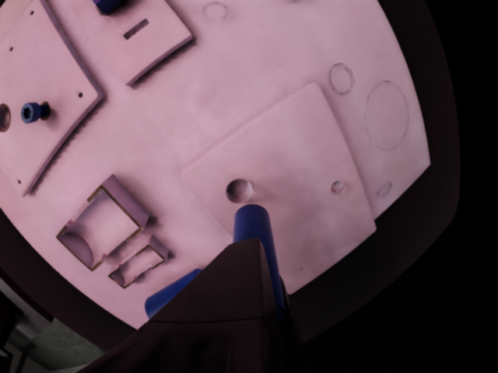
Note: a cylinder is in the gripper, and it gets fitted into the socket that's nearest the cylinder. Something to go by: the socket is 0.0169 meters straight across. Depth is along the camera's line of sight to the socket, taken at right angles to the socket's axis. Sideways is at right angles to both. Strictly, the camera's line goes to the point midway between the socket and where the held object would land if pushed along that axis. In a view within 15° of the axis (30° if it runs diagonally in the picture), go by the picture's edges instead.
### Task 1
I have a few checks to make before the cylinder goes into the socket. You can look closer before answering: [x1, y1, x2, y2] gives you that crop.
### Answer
[180, 150, 290, 260]
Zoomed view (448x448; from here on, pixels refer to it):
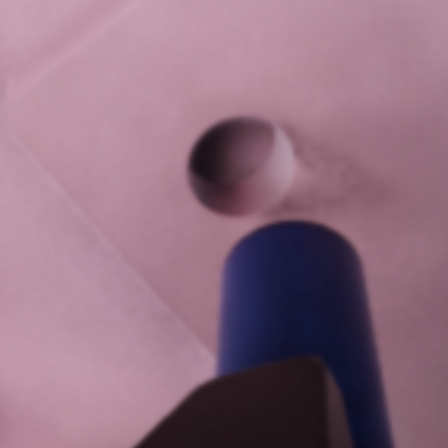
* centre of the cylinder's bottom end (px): (292, 278)
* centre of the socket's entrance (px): (241, 168)
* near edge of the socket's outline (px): (219, 122)
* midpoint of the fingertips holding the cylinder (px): (296, 446)
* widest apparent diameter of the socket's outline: 108 px
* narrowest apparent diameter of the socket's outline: 97 px
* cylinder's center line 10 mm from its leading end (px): (295, 335)
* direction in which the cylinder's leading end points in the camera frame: [-0.02, -0.45, 0.90]
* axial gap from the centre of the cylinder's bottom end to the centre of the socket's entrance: 44 mm
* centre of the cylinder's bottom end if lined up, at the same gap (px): (312, 313)
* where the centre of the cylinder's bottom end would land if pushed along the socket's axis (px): (226, 140)
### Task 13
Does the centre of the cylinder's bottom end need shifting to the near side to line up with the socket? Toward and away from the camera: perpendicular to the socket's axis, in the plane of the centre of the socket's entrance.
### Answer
no
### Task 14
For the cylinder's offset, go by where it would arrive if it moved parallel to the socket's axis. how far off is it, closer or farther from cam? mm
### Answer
closer, 5 mm
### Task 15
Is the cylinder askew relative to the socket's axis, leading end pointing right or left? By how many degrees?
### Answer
12.6° right
